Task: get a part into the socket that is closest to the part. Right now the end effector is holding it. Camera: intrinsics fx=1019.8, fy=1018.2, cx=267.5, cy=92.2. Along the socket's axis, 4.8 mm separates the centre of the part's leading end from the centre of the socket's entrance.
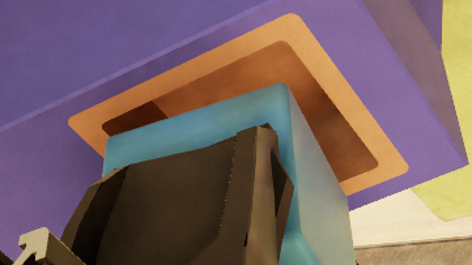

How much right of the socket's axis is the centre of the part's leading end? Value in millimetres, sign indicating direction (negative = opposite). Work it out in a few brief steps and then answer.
Leading end at (230, 167), socket at (243, 145)
Gap along the axis ≈ 4.8 mm
Pushed straight in, it lands at (229, 145)
Its miss has a component of 13.6 px left
Scale that way ≈ 6.07 px/mm
Offset = 13.6 / 6.07 = 2.2 mm
Answer: -2.2

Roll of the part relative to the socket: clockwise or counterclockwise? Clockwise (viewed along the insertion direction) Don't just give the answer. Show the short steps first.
Across its leading end, its midline runs from (145, 192) to (318, 141)
Matched to the socket, that would run from (152, 200) to (313, 132)
So it's rolled about 8° clockwise
Answer: Clockwise

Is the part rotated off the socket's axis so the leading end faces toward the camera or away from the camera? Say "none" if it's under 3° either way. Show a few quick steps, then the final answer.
If it were straight, the part would be seen about 48° from end-on
It's seen about 48° from end-on
Its tail end leans 48 - 48 = 0°
Answer: none

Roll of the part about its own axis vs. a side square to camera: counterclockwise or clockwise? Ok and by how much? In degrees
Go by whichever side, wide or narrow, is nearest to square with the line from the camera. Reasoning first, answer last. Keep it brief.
Across its leading end, its midline runs from (145, 192) to (318, 141)
Square to the camera, that would run from (136, 169) to (324, 165)
So it's rolled about 22° counterclockwise
Answer: 22° counterclockwise

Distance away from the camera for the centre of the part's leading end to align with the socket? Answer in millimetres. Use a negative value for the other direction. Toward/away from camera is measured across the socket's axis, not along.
0.1
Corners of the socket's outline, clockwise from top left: (97, 124), (284, 38), (381, 165), (209, 234)
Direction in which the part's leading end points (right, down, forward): [-0.04, -0.69, 0.72]
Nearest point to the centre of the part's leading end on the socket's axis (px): (244, 167)
